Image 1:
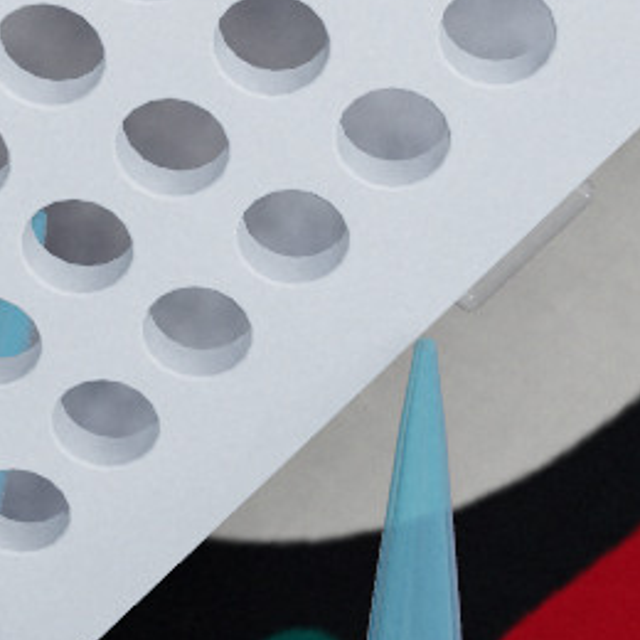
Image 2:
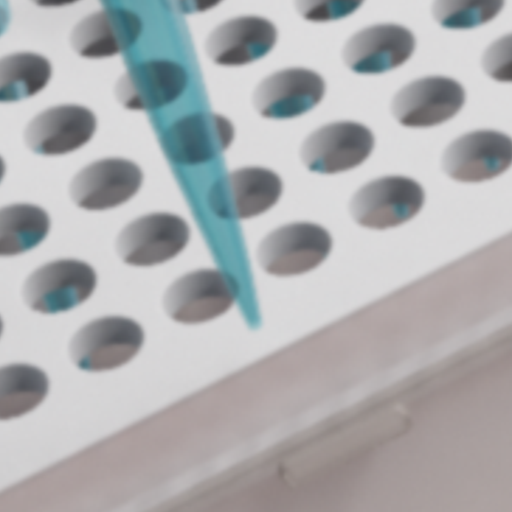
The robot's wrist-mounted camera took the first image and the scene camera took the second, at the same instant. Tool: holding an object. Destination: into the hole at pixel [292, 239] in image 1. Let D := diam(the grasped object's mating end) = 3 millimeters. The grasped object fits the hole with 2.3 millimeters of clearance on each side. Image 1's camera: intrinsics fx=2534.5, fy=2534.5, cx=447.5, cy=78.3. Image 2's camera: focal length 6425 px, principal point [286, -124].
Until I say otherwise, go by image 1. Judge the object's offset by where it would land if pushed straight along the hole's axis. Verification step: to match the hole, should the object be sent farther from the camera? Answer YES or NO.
NO
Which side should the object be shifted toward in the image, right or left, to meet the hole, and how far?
Left, 9.7 mm
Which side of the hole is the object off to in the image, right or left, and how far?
Right, 9.7 mm
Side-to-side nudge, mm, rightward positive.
-9.7 mm
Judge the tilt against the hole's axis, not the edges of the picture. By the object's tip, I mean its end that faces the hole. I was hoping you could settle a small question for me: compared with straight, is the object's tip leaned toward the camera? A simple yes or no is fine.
Yes
